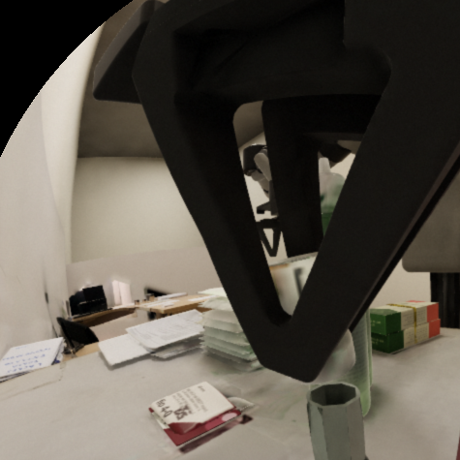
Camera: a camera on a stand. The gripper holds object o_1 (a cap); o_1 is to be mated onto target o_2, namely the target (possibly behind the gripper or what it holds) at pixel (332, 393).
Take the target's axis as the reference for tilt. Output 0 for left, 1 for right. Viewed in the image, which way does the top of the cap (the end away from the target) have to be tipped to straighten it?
1
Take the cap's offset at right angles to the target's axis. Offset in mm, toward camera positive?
1.2 mm
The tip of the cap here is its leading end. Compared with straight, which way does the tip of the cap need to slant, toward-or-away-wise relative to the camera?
Toward the camera
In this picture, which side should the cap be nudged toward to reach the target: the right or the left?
It should be nudged toward the right.
